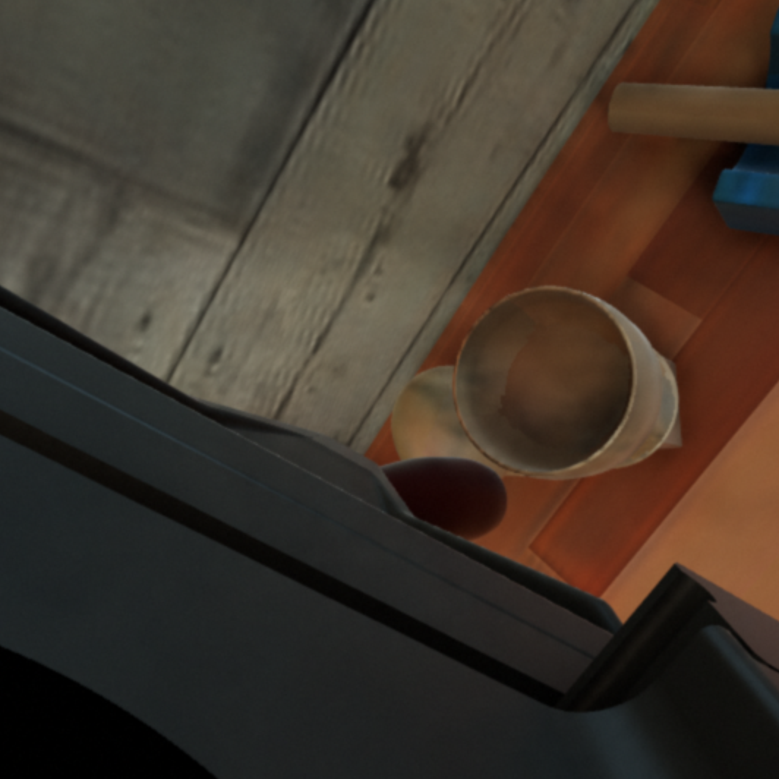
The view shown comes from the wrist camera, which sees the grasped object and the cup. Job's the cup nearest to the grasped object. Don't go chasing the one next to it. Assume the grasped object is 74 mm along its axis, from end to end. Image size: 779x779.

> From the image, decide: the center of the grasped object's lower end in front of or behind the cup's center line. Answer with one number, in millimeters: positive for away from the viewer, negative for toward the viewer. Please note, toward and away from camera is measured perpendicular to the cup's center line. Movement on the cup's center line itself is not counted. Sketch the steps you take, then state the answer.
Leading end at (475, 499), cup at (537, 379)
Gap along the axis ≈ 13.8 mm
Pushed straight in, it lands at (500, 498)
Its miss has a component of 23.8 px away from the viewer
Scale that way ≈ 3.83 px/mm
Offset = 23.8 / 3.83 = 6.2 mm
So: 6.2
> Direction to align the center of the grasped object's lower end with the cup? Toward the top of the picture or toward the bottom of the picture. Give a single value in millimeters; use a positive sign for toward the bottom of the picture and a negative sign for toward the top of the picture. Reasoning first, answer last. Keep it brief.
Leading end at (475, 499), cup at (537, 379)
Gap along the axis ≈ 13.8 mm
Pushed straight in, it lands at (500, 498)
Its miss has a component of 122.1 px toward the bottom of the picture
Scale that way ≈ 4.05 px/mm
Offset = 122.1 / 4.05 = 30.1 mm
So: -30.1
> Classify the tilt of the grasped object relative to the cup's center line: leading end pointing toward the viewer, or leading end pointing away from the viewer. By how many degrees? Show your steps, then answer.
Leading end at (475, 499)
30 mm back along its center line: (405, 501)
If it were straight, that would be at (407, 501)
The difference has a component of 1.9 px away from the viewer
At about 4.31 px/mm, that's 1.9 / 4.31 = 0.4 mm
Its tail end leans asin(0.4 / 30) = 1° that way, so its leading end points toward the viewer
So: Toward, 1 degree
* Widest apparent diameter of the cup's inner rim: 183 px
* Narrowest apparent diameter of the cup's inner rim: 173 px
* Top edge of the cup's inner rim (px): (546, 290)
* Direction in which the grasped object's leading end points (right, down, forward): [0.61, 0.12, 0.79]
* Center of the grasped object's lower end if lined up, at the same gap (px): (514, 373)
